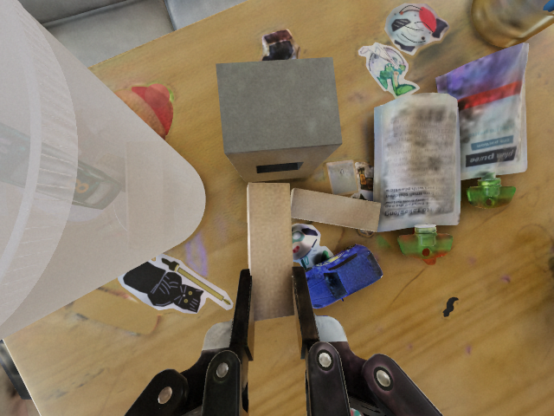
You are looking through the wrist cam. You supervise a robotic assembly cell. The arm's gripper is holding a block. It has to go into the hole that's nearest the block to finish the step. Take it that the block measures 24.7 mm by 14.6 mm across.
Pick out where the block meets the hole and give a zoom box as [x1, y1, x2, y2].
[180, 140, 420, 380]
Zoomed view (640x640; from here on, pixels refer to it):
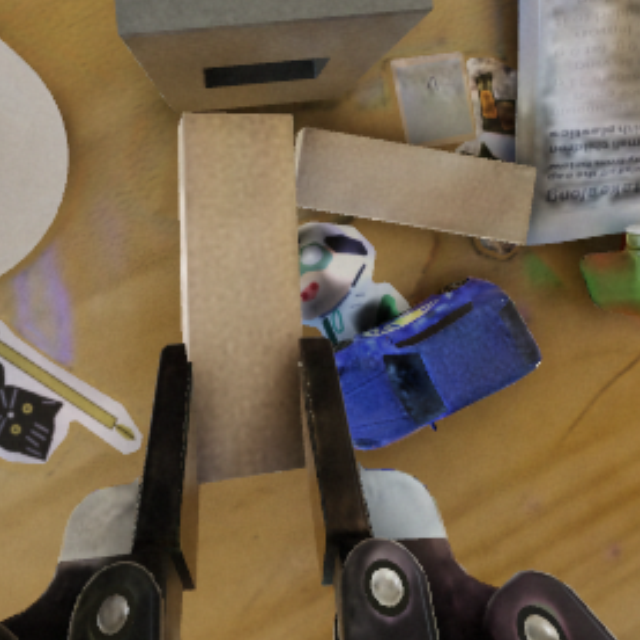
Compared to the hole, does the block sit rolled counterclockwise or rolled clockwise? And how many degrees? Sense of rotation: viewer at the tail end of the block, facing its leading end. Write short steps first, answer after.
Across its leading end, its midline runs from (179, 119) to (284, 120)
Matched to the hole, that would run from (180, 121) to (286, 118)
So it's rolled about 10° clockwise
Answer: 10° clockwise
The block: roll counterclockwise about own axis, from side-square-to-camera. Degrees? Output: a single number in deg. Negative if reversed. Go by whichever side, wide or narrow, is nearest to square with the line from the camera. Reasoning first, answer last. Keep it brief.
Across its leading end, its midline runs from (179, 119) to (284, 120)
Square to the camera, that would run from (180, 121) to (286, 118)
So it's rolled about 10° clockwise
Answer: -10
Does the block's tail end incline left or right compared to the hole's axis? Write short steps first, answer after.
Leading end at (233, 120)
50 mm back along its center line: (240, 341)
If it were straight, that would be at (255, 336)
The difference has a component of 14.7 px left
At about 4.42 px/mm, that's 14.7 / 4.42 = 3.3 mm
Its tail end leans asin(3.3 / 50) = 4° that way, so its leading end points right
Answer: left
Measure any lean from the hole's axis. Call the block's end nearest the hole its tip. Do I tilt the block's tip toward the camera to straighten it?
Yes.
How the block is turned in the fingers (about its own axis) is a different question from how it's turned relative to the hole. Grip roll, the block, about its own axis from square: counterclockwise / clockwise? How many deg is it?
12° clockwise
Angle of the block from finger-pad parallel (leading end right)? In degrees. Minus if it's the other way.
1
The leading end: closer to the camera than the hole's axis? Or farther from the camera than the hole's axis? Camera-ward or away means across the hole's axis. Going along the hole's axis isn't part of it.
closer
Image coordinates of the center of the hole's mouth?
(263, 73)
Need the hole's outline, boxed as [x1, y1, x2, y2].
[199, 56, 331, 88]
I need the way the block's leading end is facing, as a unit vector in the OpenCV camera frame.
[-0.04, -1.00, 0.09]
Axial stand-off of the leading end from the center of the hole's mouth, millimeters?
12.1 mm
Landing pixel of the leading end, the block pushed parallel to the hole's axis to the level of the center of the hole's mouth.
(228, 68)
